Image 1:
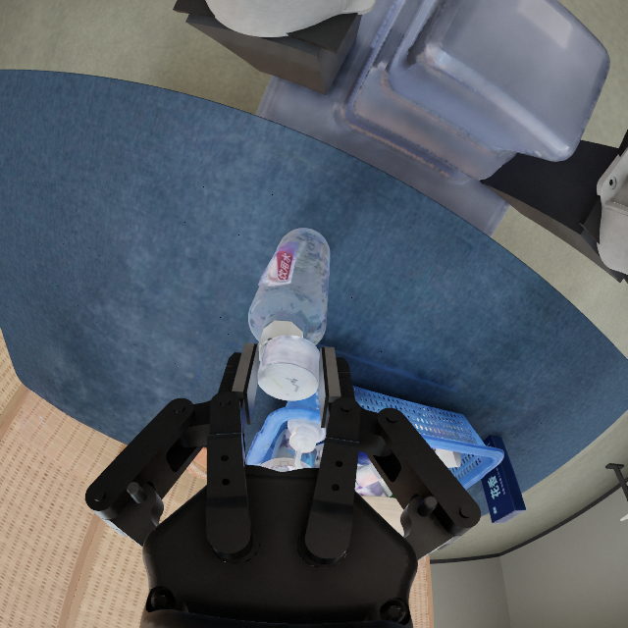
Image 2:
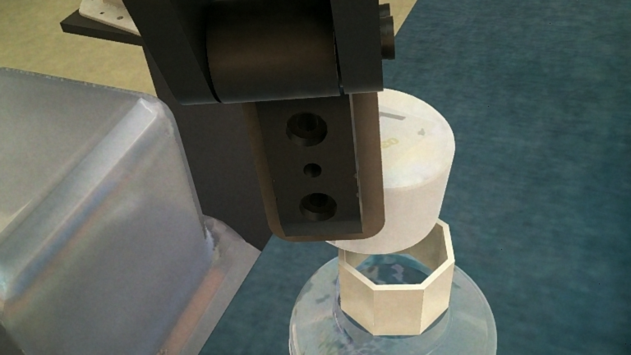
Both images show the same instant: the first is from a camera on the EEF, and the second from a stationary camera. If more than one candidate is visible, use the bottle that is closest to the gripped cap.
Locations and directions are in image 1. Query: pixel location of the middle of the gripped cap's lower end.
(291, 354)
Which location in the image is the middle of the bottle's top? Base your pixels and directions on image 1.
(278, 355)
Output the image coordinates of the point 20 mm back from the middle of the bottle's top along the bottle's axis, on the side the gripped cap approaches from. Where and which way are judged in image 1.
(273, 379)
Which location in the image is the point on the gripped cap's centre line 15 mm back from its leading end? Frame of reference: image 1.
(288, 374)
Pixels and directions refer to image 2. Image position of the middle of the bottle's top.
(394, 243)
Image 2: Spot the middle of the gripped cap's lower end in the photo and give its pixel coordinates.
(367, 202)
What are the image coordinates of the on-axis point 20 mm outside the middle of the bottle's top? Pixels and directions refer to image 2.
(395, 180)
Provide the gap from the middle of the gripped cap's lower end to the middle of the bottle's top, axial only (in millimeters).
5.0
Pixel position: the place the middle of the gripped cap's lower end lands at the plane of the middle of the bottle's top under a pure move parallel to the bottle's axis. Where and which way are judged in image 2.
(367, 216)
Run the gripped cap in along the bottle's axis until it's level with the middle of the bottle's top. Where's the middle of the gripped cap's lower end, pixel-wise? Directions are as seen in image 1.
(292, 349)
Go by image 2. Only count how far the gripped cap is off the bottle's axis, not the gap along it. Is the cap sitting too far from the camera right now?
Yes
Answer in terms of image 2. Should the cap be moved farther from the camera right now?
No
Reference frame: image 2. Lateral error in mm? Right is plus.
-6.2 mm
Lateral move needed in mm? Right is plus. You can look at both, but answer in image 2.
6.2 mm
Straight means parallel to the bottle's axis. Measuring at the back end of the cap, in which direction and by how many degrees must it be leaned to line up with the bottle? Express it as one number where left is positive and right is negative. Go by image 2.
+6°
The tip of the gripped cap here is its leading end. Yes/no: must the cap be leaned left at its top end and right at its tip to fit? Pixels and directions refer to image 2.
yes
